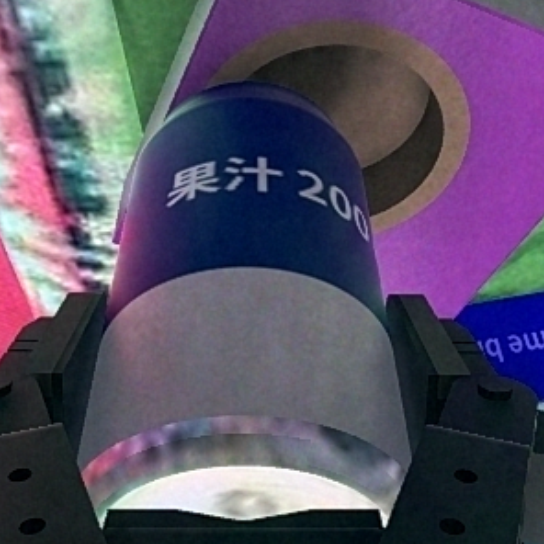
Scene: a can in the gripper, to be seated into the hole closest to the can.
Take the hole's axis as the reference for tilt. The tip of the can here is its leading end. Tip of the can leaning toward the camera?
No
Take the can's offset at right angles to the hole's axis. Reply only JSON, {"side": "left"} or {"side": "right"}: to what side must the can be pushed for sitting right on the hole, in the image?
{"side": "right"}
